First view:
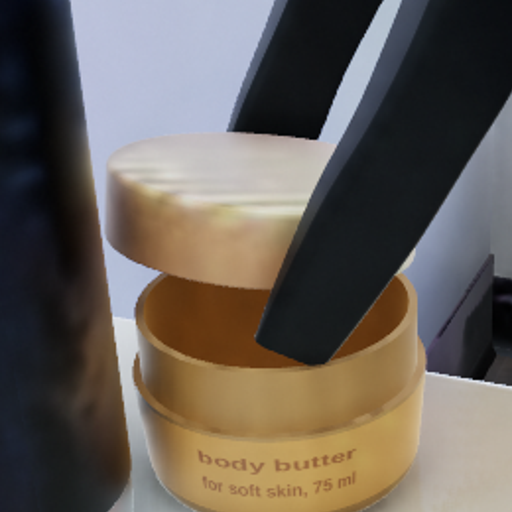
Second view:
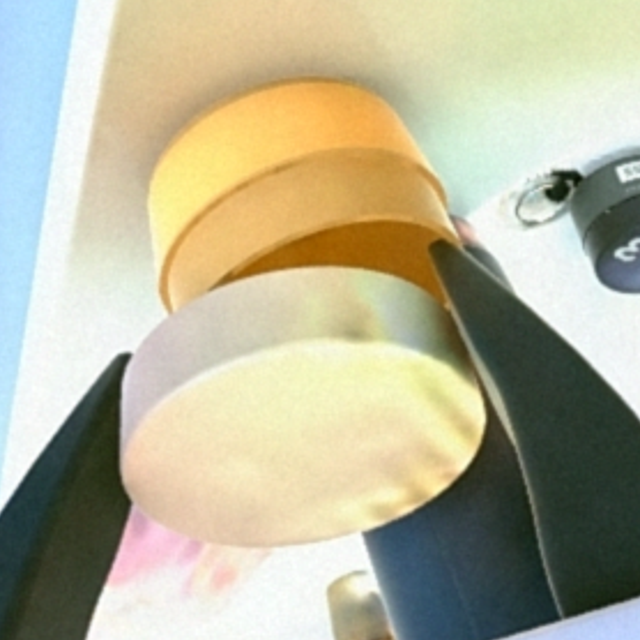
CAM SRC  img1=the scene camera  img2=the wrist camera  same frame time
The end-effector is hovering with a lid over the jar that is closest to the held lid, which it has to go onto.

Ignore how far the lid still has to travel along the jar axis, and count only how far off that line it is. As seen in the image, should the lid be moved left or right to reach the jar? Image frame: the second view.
Right
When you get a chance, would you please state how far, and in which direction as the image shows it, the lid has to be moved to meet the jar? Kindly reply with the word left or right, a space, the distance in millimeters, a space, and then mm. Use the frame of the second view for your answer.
right 11 mm
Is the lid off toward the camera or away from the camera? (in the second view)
away from the camera
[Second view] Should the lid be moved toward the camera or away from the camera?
toward the camera
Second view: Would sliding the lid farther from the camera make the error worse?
Yes
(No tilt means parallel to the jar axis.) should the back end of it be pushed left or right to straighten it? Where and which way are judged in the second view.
right
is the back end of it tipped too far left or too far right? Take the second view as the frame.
left
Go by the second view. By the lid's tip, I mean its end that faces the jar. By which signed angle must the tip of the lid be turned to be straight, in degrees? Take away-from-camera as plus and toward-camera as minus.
-7°
